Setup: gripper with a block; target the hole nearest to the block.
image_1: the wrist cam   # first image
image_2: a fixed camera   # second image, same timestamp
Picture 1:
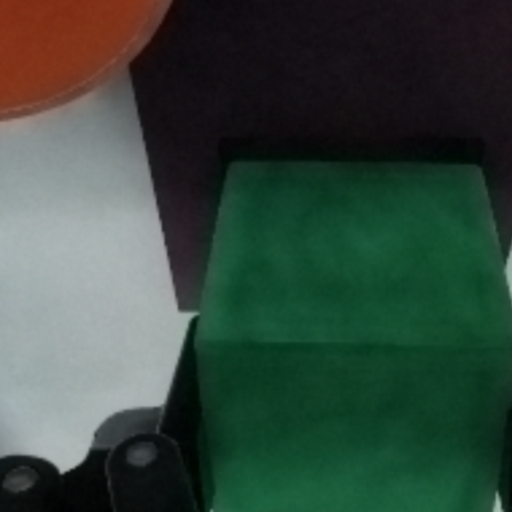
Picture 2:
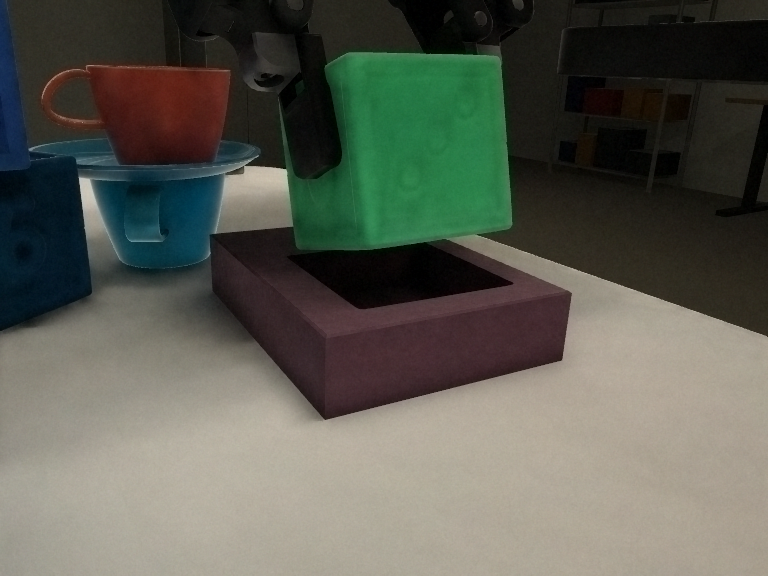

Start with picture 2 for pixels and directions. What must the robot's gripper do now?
Swing the block's back end 9° right and 12° closer to the camera, pivoting on its leading end. Then push it straight in.
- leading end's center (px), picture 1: [351, 257]
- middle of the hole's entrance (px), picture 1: [347, 221]
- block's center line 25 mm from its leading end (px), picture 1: [351, 336]
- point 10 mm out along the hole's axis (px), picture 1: [348, 255]
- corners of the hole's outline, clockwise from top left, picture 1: [216, 135], [488, 137], [454, 291], [234, 288]
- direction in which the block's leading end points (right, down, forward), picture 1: [0.05, -0.55, 0.83]
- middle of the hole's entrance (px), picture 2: [395, 269]
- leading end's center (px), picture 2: [399, 240]
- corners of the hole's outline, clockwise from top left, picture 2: [284, 255], [420, 240], [517, 284], [359, 310]
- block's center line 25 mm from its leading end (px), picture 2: [391, 164]
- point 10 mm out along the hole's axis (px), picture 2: [396, 240]
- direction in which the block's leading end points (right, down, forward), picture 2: [0.11, 0.99, 0.13]
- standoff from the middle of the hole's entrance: 10.2 mm
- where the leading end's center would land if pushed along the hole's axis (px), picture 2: [398, 269]
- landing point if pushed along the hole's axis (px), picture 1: [350, 222]
